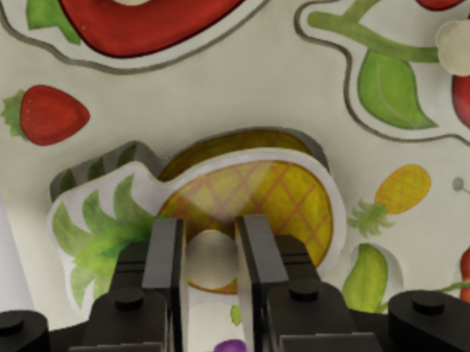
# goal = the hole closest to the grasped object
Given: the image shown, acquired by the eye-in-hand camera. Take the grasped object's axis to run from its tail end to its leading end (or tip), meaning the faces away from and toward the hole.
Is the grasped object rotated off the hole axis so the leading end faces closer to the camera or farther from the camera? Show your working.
Leading end at [199, 229]
10 mm back along its center line: [200, 247]
If it were straight, that would be at [203, 255]
The difference has a component of 8.0 px closer to the camera
At about 3.81 px/mm, that's 8.0 / 3.81 = 2.1 mm
Its tail end leans asin(2.1 / 10) = 12° that way, so its leading end points farther from the camera
Final answer: farther
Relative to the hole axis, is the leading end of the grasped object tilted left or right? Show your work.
Leading end at [199, 229]
10 mm back along its center line: [200, 247]
If it were straight, that would be at [203, 255]
The difference has a component of 2.0 px left
At about 4.54 px/mm, that's 2.0 / 4.54 = 0.4 mm
Its tail end leans asin(0.4 / 10) = 2° that way, so its leading end points right
Final answer: right
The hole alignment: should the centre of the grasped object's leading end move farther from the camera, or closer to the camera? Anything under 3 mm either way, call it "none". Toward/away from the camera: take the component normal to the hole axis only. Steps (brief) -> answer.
Leading end at [199, 229], hole at [195, 207]
Gap along the axis ≈ 9.7 mm
Pushed straight in, it lands at [196, 207]
Its miss has a component of 0.6 px farther from the camera
Scale that way ≈ 3.49 px/mm
Offset = 0.6 / 3.49 = 0.2 mm
Final answer: none
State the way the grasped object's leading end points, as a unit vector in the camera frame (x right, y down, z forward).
[-0.01, -0.17, 0.99]
